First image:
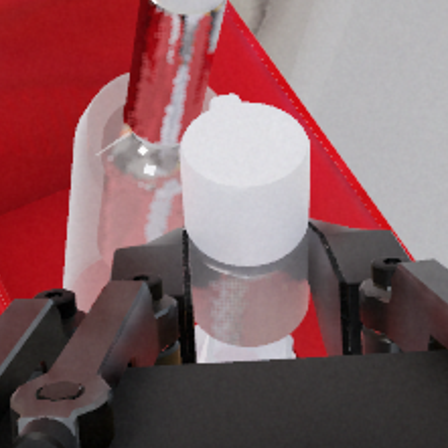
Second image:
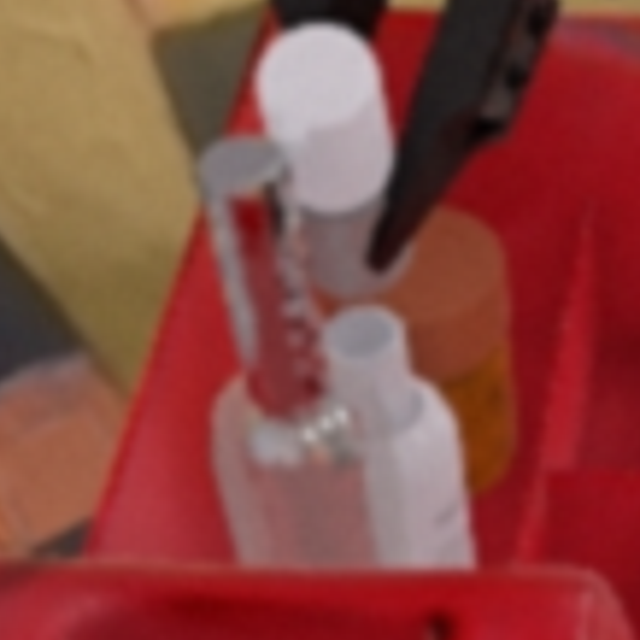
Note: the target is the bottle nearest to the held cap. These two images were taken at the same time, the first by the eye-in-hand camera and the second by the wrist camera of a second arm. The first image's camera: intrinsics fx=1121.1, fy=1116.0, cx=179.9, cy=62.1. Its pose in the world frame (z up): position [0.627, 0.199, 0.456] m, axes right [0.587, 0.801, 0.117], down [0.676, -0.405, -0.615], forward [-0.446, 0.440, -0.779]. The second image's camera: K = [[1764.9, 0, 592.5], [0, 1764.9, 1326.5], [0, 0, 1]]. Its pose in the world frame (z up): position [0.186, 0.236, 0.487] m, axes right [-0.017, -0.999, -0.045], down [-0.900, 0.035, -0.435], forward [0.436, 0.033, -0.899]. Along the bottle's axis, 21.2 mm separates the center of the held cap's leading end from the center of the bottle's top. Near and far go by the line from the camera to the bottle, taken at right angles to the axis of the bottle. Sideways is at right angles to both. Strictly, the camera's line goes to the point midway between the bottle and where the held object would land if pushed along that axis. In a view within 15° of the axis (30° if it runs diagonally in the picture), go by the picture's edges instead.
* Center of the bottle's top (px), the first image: [250, 347]
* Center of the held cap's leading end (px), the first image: [248, 300]
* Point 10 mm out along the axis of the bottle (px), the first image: [257, 328]
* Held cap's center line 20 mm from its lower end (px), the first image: [246, 234]
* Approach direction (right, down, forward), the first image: [-0.12, 0.62, 0.78]
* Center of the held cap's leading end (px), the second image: [356, 251]
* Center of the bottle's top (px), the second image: [360, 334]
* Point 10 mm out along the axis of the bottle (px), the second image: [353, 292]
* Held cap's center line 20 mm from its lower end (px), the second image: [339, 177]
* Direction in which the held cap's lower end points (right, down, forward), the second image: [0.04, 0.16, 0.99]
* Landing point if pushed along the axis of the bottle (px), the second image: [371, 342]
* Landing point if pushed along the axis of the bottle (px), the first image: [232, 343]
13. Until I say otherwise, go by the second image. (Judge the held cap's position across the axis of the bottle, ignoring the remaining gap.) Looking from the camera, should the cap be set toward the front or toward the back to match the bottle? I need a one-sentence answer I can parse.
It should be set toward the back.
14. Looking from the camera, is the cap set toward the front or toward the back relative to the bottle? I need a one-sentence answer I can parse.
It is set toward the front.
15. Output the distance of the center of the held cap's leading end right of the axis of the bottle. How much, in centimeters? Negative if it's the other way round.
0.23
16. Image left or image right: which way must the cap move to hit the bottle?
Image left
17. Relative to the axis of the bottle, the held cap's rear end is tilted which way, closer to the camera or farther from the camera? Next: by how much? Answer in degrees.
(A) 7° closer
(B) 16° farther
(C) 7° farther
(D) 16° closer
D
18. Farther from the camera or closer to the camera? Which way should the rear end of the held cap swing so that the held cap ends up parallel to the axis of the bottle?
Farther
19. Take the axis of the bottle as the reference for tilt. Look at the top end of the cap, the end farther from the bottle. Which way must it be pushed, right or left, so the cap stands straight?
Right
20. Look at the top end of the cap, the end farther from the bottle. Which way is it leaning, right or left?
Left
